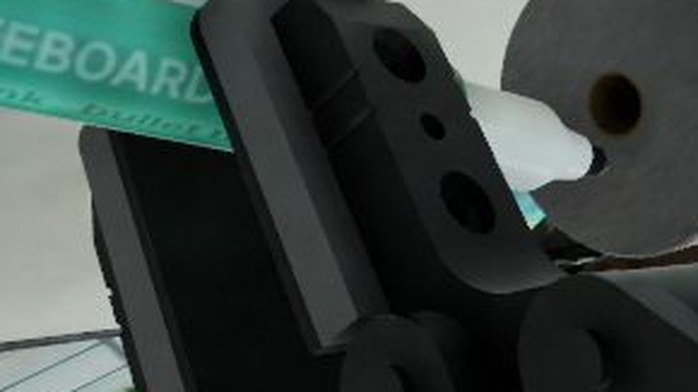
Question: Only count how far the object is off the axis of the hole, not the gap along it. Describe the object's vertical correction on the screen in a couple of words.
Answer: Move it up
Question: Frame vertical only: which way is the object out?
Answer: Toward the bottom
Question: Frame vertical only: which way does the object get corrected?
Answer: Toward the top
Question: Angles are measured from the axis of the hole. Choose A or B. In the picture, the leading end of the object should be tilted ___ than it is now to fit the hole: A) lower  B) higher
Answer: B
